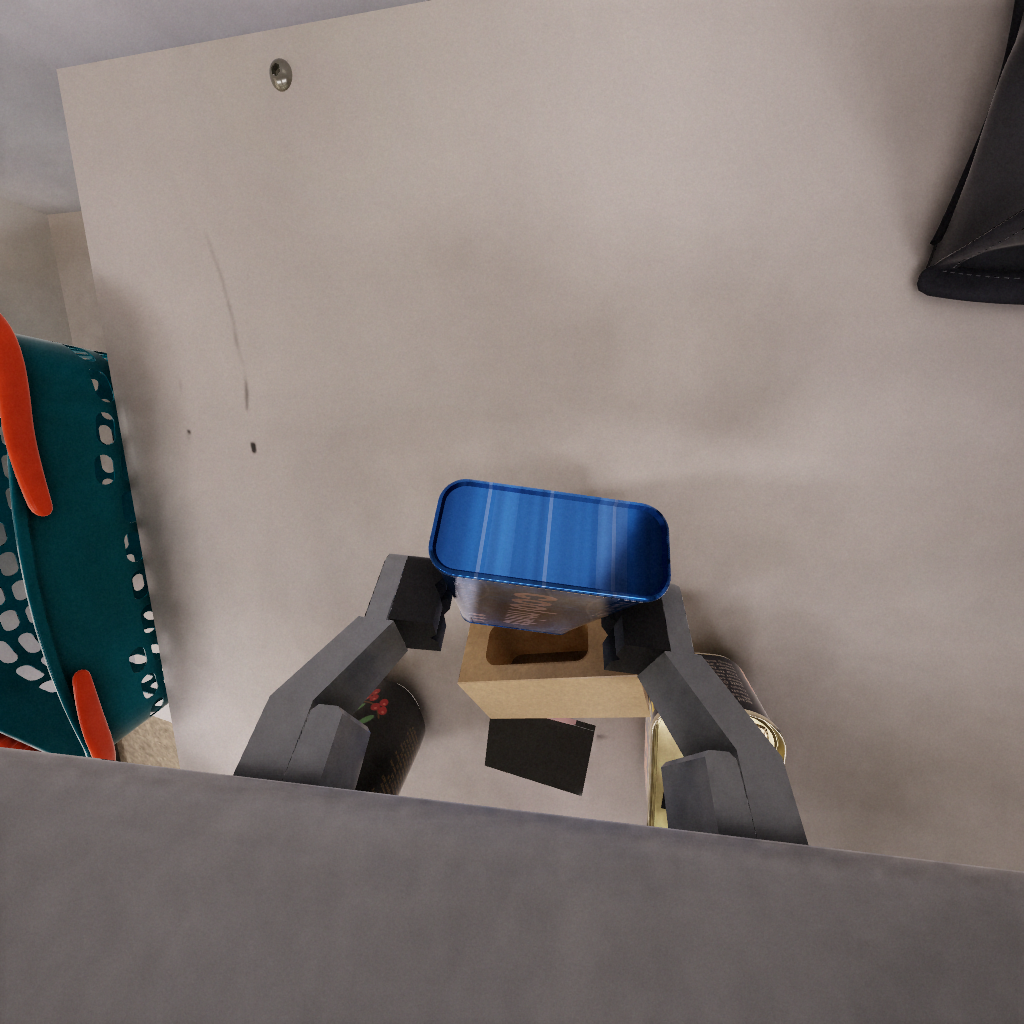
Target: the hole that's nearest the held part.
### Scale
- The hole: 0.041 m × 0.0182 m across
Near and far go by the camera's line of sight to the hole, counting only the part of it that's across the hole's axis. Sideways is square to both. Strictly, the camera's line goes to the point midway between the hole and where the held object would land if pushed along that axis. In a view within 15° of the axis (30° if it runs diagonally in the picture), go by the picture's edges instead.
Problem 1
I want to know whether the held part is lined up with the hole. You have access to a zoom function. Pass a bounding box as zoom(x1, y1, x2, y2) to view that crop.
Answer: zoom(260, 400, 660, 800)
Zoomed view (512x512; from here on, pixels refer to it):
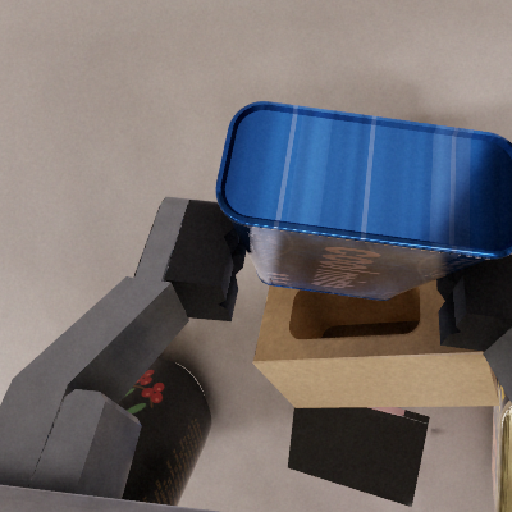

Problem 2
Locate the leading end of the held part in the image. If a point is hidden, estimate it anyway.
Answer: (329, 261)

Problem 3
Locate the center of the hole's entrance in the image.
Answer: (352, 308)

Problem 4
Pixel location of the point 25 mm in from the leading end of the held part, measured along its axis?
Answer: (337, 246)

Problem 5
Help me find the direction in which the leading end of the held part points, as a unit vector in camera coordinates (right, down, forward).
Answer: [-0.06, 0.37, 0.93]

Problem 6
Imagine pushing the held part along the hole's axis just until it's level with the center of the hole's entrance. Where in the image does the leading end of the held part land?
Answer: (352, 302)

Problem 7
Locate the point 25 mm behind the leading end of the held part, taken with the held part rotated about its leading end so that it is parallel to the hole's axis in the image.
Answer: (297, 204)

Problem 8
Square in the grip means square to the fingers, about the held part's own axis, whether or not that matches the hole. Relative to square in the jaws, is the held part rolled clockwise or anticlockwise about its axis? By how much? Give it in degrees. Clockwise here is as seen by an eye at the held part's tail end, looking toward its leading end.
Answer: 1 deg clockwise

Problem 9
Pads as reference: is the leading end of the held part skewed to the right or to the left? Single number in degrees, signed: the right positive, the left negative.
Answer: -2

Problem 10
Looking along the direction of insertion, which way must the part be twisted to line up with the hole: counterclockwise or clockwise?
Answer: counterclockwise

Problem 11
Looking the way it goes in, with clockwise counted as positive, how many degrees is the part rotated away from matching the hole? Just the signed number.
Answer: +4

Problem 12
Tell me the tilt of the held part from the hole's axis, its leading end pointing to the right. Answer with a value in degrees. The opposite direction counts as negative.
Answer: -8

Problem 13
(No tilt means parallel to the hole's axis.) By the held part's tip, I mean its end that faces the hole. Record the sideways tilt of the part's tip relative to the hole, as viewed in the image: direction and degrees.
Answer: Left, 8°

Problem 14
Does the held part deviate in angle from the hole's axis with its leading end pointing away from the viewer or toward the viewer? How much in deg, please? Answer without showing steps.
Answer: 35 deg away

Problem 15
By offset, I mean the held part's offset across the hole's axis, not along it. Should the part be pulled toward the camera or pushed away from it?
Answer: pulled

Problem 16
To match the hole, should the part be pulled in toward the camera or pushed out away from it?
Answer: Pulled in
